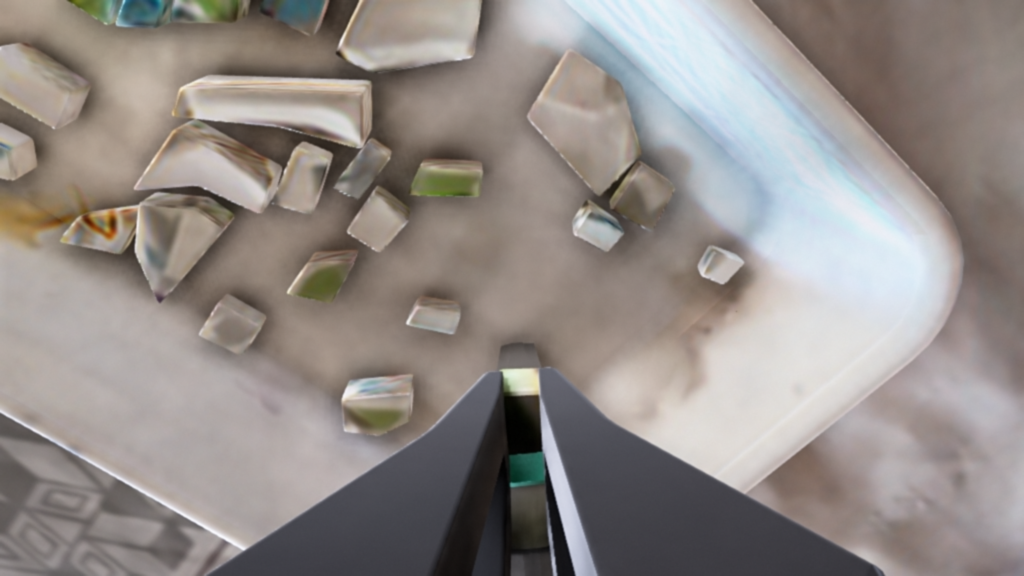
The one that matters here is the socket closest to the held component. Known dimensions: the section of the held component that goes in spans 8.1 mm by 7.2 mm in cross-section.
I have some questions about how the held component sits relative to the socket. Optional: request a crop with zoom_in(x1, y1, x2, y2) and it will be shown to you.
zoom_in(410, 350, 620, 560)
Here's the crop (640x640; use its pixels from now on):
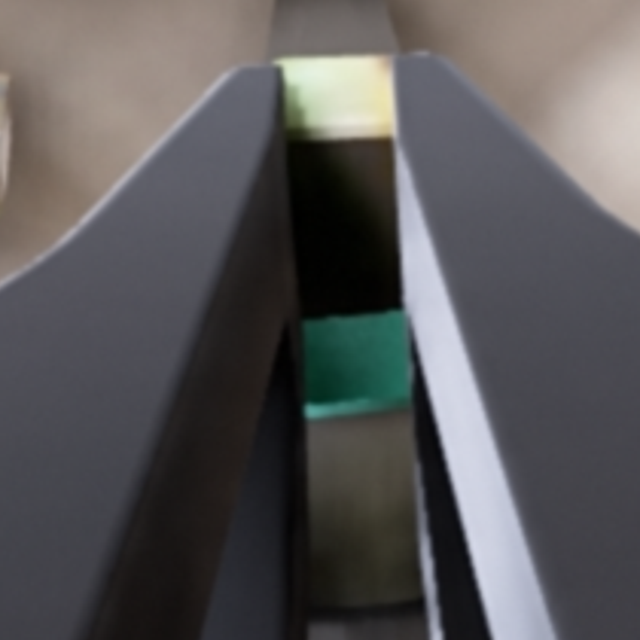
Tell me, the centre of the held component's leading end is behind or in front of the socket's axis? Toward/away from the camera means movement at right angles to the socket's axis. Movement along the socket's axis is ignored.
In front
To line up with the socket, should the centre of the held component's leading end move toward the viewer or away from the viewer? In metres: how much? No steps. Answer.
0.0040 m away
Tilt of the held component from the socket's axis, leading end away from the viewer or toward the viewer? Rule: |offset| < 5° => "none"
none
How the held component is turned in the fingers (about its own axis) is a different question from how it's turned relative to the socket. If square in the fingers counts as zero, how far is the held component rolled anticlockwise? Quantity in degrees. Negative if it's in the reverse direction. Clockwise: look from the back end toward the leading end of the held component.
1
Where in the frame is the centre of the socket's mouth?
(351, 351)
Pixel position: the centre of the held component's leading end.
(350, 278)
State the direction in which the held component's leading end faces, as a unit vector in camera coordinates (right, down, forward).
[0.07, 0.90, 0.43]
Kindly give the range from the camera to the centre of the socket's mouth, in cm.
13.6 cm
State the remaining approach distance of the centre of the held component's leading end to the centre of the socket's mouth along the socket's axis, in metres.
0.0087 m
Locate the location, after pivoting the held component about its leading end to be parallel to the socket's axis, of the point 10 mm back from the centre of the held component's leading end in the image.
(336, 132)
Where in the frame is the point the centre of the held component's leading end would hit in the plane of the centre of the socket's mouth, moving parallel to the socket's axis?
(362, 396)
